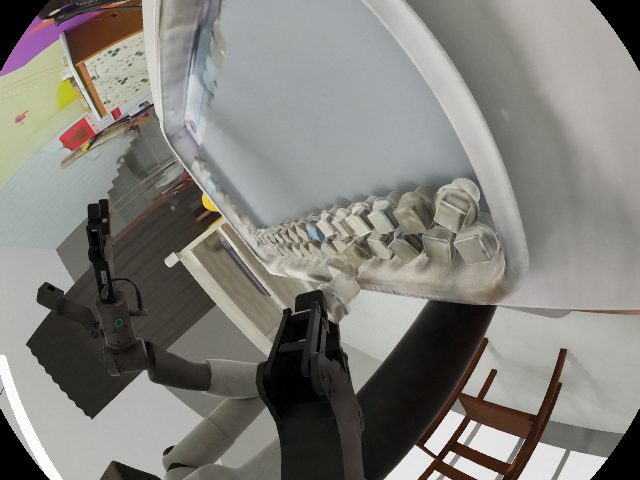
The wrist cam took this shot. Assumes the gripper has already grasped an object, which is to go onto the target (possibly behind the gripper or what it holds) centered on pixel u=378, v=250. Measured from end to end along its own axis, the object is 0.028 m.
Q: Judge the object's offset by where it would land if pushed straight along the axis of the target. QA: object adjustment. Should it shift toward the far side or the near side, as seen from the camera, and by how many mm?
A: Far side, 3.9 mm
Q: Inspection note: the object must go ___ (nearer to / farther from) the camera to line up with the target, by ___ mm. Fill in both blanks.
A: Farther from, 3.9 mm
